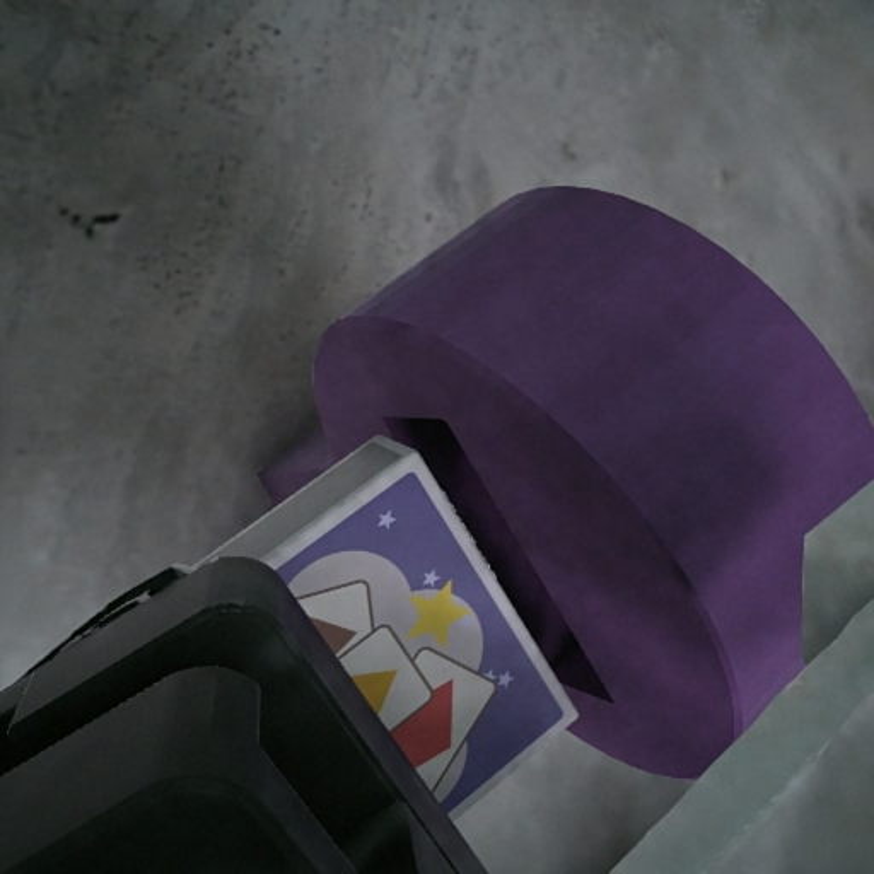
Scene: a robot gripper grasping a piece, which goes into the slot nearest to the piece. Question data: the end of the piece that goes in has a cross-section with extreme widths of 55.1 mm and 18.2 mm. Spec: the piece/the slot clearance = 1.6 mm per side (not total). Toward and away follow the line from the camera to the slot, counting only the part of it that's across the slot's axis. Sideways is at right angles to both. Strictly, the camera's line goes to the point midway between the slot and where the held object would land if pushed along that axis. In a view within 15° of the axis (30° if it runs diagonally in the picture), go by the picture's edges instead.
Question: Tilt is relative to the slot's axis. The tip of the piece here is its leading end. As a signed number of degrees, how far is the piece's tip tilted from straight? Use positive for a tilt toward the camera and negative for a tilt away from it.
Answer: +8.9°
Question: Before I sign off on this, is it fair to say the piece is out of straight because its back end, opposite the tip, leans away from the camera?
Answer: Yes
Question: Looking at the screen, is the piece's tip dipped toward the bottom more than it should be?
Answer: Yes
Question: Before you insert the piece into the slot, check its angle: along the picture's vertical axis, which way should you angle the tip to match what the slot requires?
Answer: Up
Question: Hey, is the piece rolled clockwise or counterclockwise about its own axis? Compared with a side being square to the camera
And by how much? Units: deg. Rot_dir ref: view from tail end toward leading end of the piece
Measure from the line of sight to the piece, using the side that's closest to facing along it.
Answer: clockwise, 27.1 deg
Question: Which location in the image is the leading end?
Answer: (482, 573)
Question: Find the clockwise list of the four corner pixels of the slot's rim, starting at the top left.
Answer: (380, 416), (445, 419), (615, 704), (541, 675)
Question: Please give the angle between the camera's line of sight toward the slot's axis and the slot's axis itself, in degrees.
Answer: 69.1 deg
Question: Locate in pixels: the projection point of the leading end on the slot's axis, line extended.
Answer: (482, 574)
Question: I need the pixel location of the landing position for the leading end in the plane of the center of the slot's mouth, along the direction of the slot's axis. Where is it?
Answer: (497, 559)
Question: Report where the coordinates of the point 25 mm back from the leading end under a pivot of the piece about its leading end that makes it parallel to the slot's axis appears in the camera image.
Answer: (370, 675)
